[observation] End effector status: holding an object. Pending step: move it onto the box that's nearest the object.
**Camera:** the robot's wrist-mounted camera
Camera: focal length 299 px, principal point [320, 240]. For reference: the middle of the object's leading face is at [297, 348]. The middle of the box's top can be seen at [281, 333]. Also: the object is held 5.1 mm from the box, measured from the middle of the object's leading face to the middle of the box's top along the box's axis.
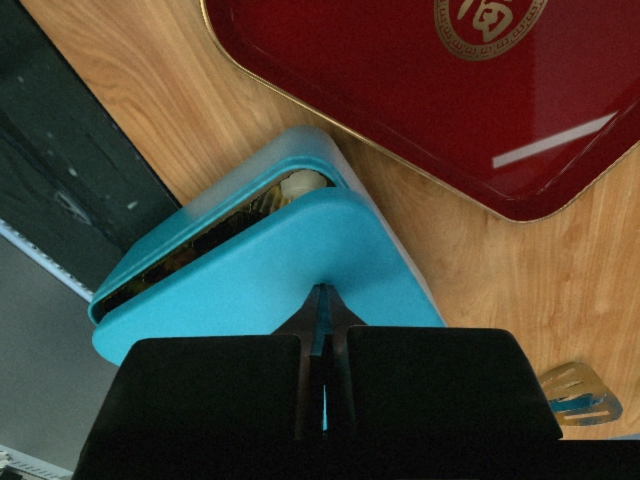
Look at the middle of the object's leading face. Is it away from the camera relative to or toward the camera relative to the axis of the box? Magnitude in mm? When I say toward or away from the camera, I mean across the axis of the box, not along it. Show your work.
Leading end at [297, 348], box at [281, 333]
Gap along the axis ≈ 5.1 mm
Pushed straight on, it lands at [298, 341]
Its miss has a component of 7.6 px away from the camera
Scale that way ≈ 0.91 px/mm
Offset = 7.6 / 0.91 = 8.4 mm
=> Away, 8.4 mm

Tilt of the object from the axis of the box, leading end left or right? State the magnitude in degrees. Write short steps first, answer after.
Leading end at [297, 348]
10 mm back along its center line: [297, 361]
If it were straight, that would be at [297, 361]
The difference has a component of 0.1 px right
At about 1.54 px/mm, that's 0.1 / 1.54 = 0.1 mm
Its back end leans asin(0.1 / 10) = 1° that way, so its leading end points left
=> Left, 1 degree

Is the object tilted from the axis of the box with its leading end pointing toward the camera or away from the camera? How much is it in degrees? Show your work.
If it were straight, the object would be seen about 56° from end-on
It's seen about 56° from end-on
Its back end leans 56 - 56 = 0°
=> 0 degrees

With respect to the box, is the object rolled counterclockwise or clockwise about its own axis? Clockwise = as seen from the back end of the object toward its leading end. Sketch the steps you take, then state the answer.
Across its leading end, its midline runs from [199, 389] to [428, 293]
Matched to the box, that would run from [201, 391] to [426, 290]
So it's rolled about 2° clockwise
=> Clockwise

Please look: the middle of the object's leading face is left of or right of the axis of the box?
Right

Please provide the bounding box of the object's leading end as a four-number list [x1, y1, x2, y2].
[84, 166, 473, 431]

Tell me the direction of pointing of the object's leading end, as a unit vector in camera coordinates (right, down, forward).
[-0.03, -0.59, 0.81]
